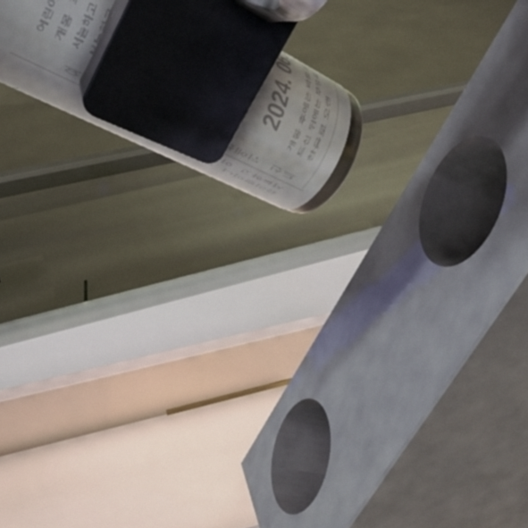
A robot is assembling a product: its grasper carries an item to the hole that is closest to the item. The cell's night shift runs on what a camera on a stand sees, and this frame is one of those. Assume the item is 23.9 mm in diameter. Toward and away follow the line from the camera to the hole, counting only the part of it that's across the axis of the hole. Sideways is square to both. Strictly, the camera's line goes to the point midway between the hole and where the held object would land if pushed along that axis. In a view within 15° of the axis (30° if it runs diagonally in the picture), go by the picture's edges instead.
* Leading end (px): (325, 155)
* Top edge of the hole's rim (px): (486, 136)
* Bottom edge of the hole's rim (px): (435, 264)
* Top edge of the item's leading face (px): (352, 95)
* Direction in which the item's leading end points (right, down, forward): [0.72, 0.28, 0.63]
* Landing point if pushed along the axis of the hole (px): (452, 205)
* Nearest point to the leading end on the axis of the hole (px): (333, 150)
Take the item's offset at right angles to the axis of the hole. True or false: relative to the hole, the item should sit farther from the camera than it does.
False
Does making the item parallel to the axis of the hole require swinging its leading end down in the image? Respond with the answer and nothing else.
No
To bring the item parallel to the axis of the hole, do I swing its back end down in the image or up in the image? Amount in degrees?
5.1 degrees down
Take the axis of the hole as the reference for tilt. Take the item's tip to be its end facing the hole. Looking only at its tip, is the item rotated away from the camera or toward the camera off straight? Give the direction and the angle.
Away from the camera, 2.9°
